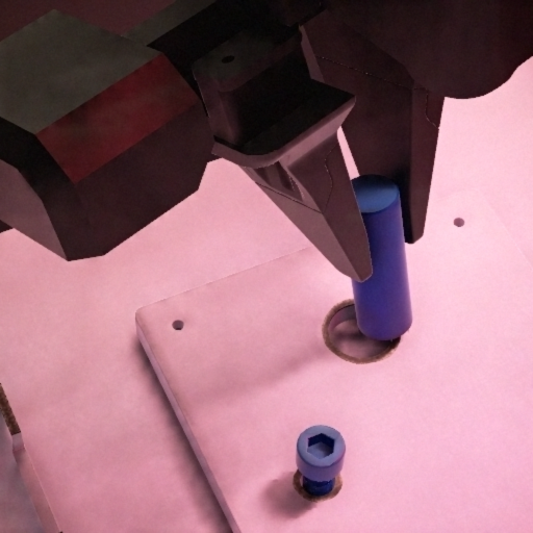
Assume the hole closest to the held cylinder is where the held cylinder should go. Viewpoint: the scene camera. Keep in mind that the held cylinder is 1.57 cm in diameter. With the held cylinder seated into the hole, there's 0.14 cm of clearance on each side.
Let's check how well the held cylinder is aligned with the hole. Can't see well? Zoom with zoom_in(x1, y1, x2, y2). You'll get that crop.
zoom_in(240, 150, 510, 420)
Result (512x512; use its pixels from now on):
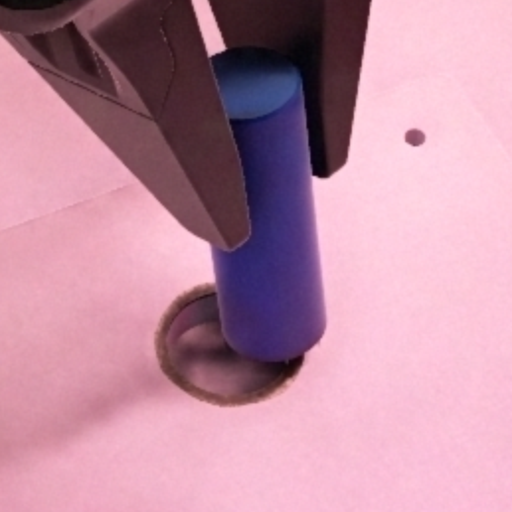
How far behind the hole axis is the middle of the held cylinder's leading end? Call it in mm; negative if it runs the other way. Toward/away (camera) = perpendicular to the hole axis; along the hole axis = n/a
2.1
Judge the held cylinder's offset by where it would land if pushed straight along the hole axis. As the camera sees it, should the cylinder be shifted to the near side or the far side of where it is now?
the near side
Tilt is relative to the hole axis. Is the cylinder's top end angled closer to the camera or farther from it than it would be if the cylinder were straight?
It's angled farther from the camera.
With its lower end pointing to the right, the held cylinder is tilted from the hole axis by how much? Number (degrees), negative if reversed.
10
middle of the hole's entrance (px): (229,343)
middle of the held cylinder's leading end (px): (274,324)
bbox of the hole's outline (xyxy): [166, 291, 291, 395]
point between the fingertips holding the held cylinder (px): (267,194)
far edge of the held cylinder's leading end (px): (280,286)
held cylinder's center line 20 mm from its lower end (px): (262,230)
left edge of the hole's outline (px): (166,334)
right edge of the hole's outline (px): (291,351)
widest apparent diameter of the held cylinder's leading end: 106 px
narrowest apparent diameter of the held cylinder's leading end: 77 px
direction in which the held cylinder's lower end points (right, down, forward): [0.14, 0.70, 0.70]
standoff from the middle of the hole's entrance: 3.3 mm
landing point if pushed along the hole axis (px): (273,336)
